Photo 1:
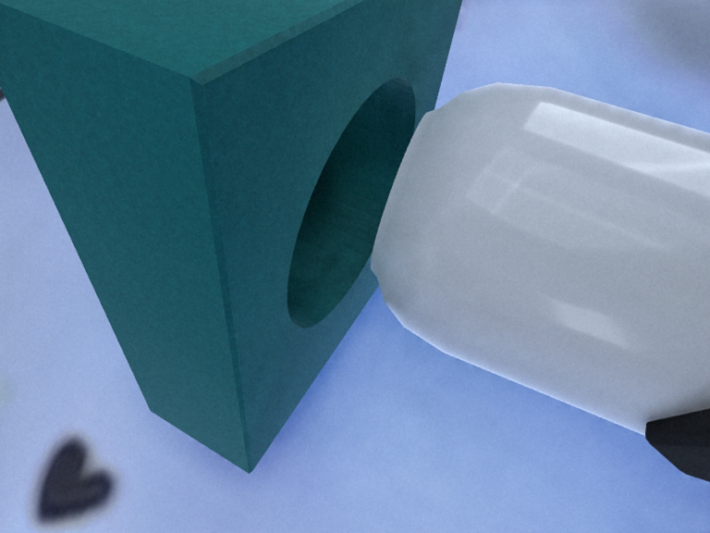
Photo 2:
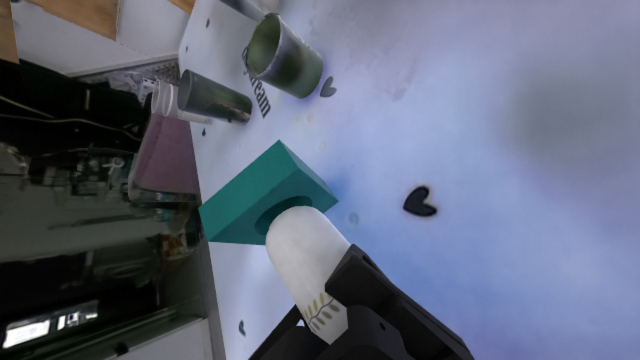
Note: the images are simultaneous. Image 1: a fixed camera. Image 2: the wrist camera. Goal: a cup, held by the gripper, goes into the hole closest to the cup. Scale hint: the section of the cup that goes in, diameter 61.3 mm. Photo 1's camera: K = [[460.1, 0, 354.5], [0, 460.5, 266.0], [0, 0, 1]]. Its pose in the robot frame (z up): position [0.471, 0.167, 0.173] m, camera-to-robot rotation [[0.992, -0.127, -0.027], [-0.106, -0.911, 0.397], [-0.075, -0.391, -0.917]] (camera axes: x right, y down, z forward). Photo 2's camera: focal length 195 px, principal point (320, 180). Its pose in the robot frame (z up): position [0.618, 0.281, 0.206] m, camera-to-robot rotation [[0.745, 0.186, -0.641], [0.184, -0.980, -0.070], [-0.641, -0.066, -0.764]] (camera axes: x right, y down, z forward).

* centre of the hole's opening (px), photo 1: (359, 211)
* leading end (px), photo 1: (400, 193)
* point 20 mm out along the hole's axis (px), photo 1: (433, 243)
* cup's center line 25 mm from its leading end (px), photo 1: (503, 230)
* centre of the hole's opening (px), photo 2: (285, 216)
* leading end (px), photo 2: (286, 220)
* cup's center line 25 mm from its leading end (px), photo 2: (301, 240)
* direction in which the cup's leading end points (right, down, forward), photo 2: [-0.61, -0.64, 0.47]
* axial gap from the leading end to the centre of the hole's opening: 8.4 mm
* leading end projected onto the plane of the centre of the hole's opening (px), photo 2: (283, 213)
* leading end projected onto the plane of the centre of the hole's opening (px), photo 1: (368, 180)
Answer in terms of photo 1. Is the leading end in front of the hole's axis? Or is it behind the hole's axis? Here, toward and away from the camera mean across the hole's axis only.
in front
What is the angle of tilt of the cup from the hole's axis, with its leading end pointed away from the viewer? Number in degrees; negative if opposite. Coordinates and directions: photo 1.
-6.7
